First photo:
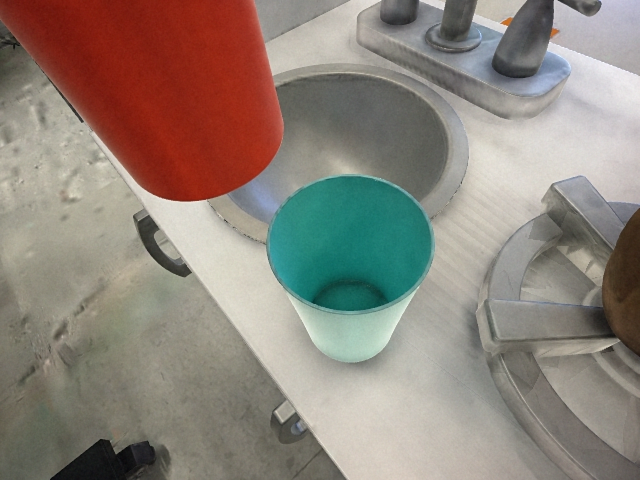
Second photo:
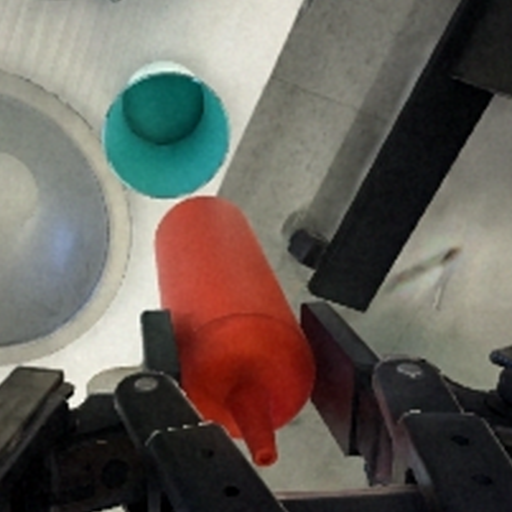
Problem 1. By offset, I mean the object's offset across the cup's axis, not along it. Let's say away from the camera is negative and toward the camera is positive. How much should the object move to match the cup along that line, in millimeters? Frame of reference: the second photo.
+29.7 mm
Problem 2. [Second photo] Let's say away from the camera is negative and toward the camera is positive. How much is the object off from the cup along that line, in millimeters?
-29.7 mm
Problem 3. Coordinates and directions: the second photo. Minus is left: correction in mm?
-7.4 mm
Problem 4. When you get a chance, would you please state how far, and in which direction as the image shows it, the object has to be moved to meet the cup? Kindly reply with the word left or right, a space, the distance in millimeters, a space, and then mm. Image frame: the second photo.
left 7.4 mm
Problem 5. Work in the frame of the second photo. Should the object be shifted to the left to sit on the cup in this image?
Yes
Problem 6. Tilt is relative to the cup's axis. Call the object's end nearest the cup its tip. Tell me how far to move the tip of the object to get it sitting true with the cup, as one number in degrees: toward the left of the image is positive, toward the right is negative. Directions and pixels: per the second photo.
-2°
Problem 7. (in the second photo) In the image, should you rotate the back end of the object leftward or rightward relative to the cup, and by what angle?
Leftward, 2°
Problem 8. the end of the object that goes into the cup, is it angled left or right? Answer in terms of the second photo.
left
